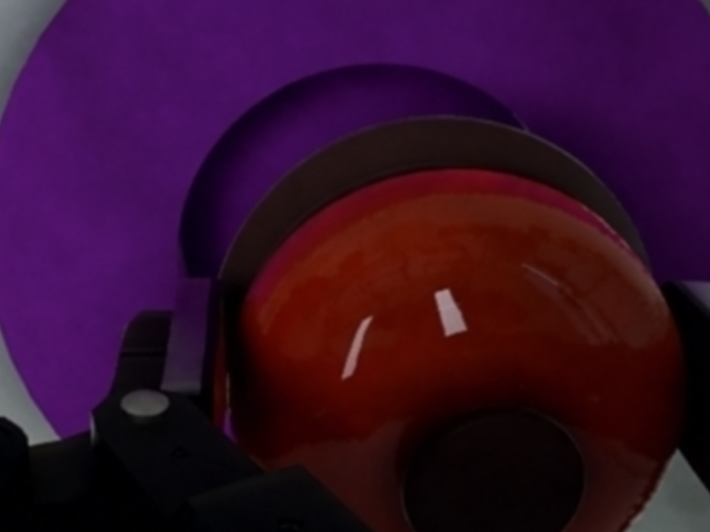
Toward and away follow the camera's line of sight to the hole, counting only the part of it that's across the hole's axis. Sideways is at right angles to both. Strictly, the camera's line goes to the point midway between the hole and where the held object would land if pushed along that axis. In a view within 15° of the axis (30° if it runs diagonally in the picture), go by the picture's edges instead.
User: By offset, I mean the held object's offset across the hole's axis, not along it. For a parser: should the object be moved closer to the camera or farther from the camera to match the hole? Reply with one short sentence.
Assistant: It should be moved closer to the camera.
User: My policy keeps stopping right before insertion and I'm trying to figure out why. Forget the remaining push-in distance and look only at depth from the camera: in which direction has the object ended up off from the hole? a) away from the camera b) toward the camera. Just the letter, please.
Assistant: a
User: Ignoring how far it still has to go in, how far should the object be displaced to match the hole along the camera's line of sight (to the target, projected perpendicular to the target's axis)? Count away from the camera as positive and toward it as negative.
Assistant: -3.4 mm
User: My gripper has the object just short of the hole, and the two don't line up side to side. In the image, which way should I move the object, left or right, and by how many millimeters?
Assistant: Left, 5.1 mm
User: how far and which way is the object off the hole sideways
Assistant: 5.1 mm right
